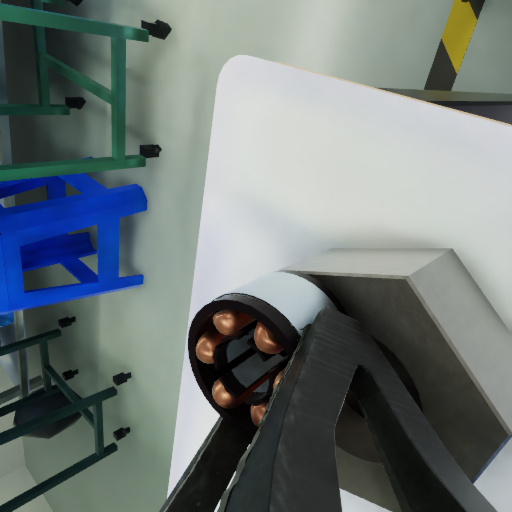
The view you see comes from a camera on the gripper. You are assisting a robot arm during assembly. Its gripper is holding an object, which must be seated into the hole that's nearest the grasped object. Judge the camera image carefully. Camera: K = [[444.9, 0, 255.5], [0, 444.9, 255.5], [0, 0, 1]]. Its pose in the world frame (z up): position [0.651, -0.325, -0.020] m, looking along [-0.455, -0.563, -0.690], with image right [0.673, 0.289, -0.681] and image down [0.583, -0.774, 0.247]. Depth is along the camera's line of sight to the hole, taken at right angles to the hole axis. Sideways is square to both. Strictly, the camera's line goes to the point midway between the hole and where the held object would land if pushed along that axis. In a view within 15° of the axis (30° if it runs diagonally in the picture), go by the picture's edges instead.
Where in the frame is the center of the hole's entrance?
(351, 393)
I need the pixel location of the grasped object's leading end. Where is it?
(295, 330)
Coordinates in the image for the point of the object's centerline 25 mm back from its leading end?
(238, 372)
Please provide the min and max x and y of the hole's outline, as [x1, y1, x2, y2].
[293, 323, 422, 462]
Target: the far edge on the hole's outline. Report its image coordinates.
(310, 417)
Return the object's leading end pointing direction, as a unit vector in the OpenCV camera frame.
[0.59, -0.26, 0.76]
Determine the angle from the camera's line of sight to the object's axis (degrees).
41°
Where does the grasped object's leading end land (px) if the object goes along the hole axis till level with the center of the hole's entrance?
(300, 328)
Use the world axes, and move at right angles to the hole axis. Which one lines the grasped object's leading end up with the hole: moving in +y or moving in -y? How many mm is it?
-y, 5.0 mm
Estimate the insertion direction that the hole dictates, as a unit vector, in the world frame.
[0.00, 0.00, -1.00]
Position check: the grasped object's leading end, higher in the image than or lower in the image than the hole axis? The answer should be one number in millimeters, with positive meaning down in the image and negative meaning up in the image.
-21.4
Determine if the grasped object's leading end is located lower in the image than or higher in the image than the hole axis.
higher
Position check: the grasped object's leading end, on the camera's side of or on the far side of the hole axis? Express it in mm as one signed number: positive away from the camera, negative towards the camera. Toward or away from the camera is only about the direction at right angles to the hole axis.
1.3
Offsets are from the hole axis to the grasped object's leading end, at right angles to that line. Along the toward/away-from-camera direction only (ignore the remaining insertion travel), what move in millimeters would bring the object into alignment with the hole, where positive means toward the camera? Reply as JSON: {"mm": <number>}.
{"mm": 1.3}
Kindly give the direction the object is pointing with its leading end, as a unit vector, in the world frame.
[-0.10, -0.06, -0.99]
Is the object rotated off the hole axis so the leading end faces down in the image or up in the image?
up
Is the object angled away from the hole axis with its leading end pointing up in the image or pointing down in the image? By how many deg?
up, 4°
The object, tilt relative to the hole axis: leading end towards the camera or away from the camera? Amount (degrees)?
away, 5°
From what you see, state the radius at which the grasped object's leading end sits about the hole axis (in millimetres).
21.5 mm
